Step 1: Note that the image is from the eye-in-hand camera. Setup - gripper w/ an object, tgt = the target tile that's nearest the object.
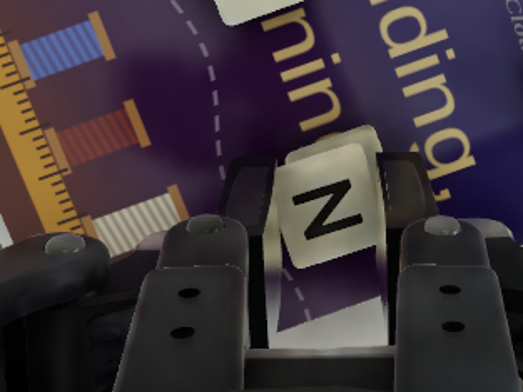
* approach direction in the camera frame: [-0.04, -0.13, 0.99]
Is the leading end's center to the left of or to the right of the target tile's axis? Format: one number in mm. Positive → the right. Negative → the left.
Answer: -3.3
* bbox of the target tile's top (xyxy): [281, 126, 406, 247]
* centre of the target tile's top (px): (344, 187)
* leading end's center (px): (327, 202)
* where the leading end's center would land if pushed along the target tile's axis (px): (327, 185)
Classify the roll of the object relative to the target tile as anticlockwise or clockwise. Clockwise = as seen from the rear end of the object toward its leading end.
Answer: clockwise
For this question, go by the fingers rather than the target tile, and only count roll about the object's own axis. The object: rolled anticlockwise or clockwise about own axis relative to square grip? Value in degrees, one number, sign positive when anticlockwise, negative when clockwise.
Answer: 17.5
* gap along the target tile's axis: 10.0 mm
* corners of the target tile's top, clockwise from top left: (281, 160), (373, 126), (406, 214), (316, 247)
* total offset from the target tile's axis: 3.3 mm
